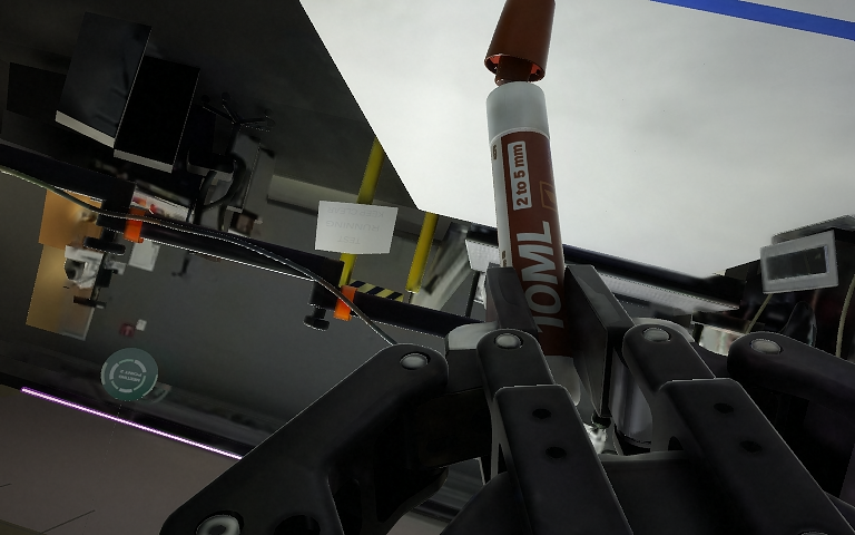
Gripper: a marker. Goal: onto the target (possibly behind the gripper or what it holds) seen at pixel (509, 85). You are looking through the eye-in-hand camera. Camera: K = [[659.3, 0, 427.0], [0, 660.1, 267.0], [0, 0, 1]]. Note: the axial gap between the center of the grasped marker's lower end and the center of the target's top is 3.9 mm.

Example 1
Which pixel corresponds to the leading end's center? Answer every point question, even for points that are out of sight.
x=515, y=99
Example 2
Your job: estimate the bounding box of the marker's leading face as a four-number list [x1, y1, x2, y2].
[485, 80, 544, 116]
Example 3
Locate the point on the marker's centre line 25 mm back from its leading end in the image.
x=522, y=171
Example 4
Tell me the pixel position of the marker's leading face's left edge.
x=485, y=99
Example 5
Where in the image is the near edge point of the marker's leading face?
x=517, y=80
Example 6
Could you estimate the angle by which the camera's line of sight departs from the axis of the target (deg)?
69
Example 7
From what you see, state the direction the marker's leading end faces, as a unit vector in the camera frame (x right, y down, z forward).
[-0.04, -0.93, 0.37]
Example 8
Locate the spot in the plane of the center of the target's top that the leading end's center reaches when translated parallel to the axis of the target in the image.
x=518, y=87
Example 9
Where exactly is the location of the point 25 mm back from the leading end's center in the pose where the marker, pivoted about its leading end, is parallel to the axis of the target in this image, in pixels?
x=495, y=178
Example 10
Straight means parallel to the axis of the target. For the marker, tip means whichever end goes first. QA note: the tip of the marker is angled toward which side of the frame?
Left
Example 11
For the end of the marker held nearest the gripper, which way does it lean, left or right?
right
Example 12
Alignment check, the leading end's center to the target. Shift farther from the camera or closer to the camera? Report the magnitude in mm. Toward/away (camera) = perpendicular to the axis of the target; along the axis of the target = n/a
0.5 mm farther
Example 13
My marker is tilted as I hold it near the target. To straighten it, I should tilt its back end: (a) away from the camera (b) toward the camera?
a
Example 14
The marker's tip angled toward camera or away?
away
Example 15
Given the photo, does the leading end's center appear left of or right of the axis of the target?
right
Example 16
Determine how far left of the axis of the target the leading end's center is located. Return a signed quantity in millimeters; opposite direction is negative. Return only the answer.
-2.5
